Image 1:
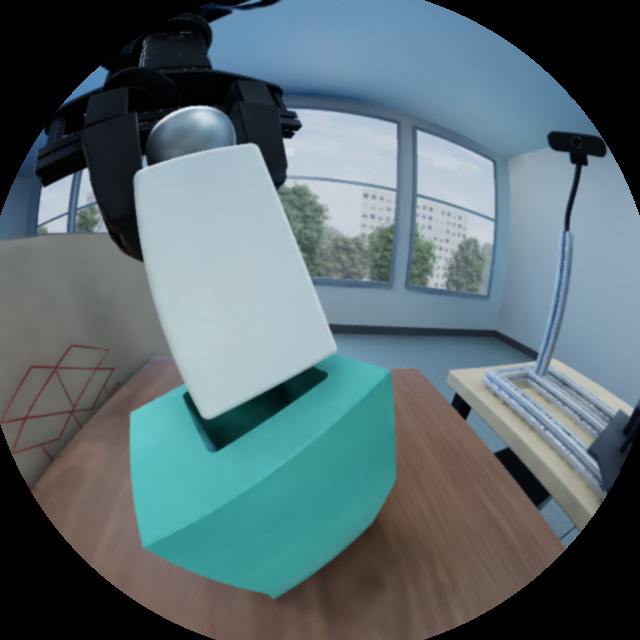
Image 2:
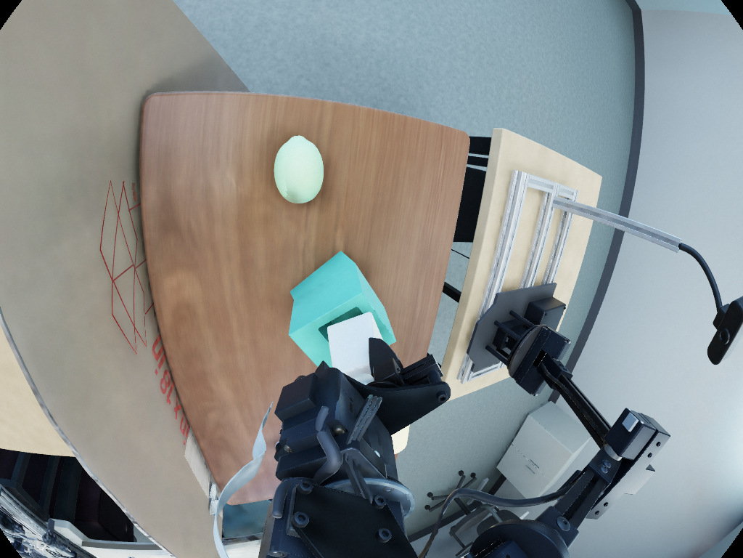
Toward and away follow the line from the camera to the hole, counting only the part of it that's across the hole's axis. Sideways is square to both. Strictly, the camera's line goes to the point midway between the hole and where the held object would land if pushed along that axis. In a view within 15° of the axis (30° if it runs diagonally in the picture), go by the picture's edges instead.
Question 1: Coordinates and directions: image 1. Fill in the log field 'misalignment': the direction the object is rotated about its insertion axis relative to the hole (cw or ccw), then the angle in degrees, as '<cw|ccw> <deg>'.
cw 10
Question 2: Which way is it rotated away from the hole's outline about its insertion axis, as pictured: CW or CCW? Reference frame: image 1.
CW
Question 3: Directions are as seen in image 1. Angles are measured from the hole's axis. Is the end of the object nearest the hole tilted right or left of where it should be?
right
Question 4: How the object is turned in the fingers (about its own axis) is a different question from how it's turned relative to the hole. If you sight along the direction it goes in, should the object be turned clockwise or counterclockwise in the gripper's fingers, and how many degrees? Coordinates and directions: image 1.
Counterclockwise, 9 degrees
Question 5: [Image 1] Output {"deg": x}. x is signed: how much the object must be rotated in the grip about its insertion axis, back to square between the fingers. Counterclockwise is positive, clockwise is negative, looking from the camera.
{"deg": 9}
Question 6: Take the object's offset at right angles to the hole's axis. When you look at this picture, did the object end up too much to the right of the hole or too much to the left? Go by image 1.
right
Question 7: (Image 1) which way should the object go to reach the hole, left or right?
left
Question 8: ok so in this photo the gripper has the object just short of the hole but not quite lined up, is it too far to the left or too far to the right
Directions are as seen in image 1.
too far to the right
